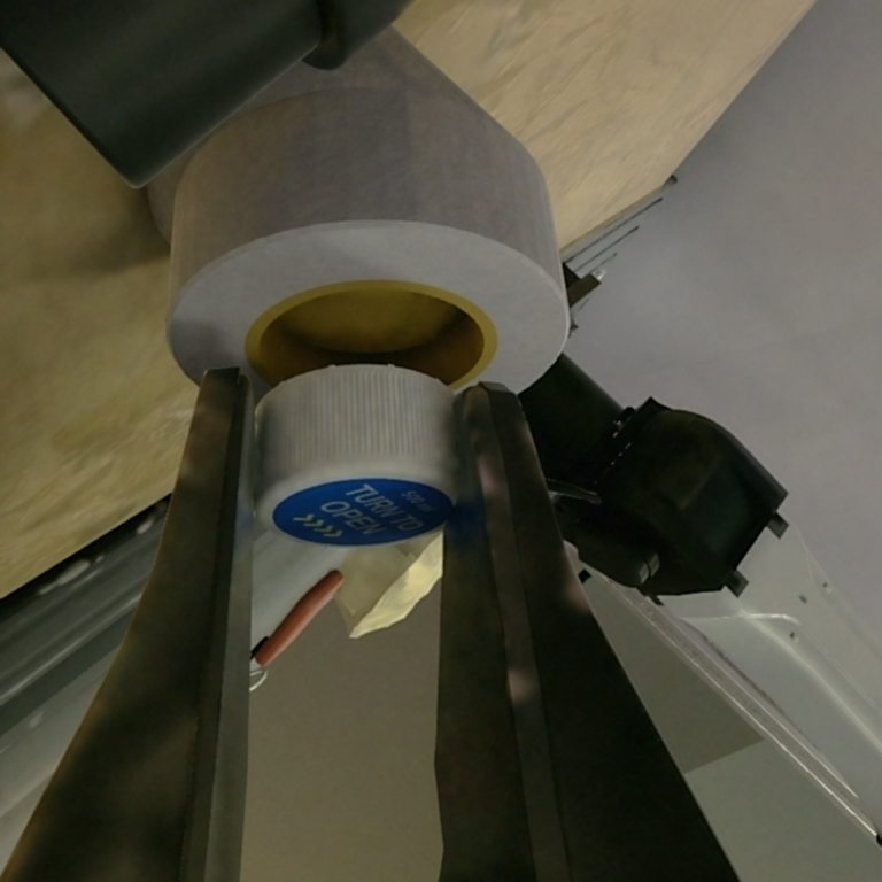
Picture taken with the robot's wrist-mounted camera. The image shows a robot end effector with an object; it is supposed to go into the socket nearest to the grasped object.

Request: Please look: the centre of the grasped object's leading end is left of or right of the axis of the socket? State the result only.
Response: Left

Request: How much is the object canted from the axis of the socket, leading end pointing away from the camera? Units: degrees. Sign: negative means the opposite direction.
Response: 4

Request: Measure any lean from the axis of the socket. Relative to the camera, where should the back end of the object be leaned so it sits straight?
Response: Away from the camera

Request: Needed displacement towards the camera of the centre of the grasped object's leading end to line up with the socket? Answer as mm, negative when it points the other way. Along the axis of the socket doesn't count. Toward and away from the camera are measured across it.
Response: 8.5

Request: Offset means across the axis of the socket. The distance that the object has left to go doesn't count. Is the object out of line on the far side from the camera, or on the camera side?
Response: On the far side from the camera, 8.5 mm.

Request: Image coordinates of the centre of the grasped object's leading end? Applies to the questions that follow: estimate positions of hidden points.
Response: (359, 418)

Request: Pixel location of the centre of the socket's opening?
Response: (373, 353)

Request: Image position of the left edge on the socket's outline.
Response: (259, 357)

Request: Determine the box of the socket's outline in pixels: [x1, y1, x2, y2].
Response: [258, 288, 484, 402]

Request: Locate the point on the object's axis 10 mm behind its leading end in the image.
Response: (362, 480)

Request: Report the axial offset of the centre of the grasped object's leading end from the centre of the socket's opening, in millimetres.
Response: 6.0

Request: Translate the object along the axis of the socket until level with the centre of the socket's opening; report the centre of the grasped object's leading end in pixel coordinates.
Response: (358, 382)

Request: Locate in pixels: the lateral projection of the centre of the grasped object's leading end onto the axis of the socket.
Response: (375, 391)
